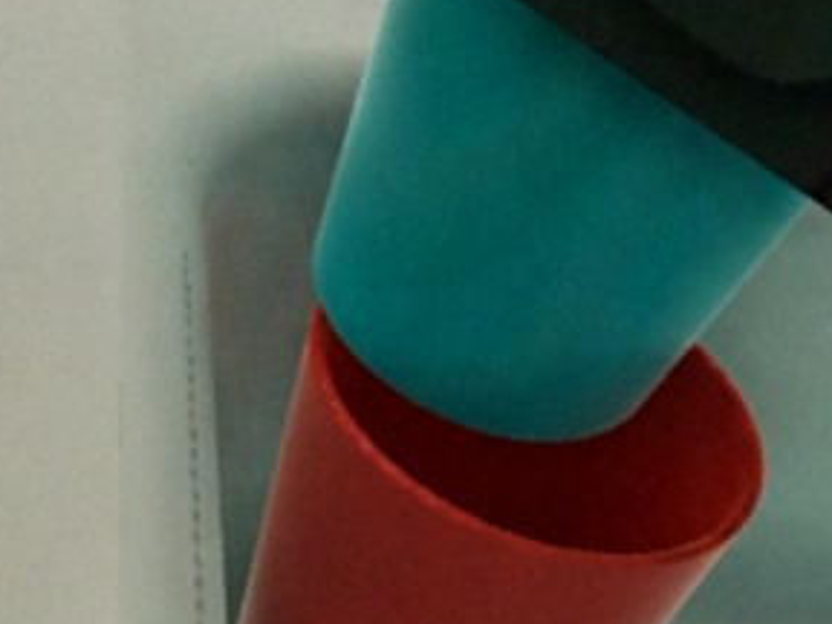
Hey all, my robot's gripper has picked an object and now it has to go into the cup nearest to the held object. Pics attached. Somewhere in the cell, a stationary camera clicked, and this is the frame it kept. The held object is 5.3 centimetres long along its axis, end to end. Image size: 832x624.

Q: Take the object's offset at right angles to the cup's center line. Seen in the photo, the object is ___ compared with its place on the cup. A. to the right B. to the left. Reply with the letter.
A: B
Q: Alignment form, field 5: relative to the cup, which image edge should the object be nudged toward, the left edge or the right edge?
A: Right edge
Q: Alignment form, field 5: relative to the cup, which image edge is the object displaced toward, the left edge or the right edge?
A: Left edge
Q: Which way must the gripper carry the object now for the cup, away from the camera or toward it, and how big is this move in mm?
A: Toward the camera, 2 mm.
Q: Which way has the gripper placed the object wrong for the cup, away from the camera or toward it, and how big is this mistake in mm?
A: Away from the camera, 2 mm.
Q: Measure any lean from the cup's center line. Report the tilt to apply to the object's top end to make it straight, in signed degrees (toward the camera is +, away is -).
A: -4°
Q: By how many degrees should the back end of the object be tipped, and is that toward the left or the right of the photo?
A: 3°, toward the left.
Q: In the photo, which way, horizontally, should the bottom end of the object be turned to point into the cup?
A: Right
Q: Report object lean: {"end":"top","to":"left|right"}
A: {"end":"top","to":"right"}
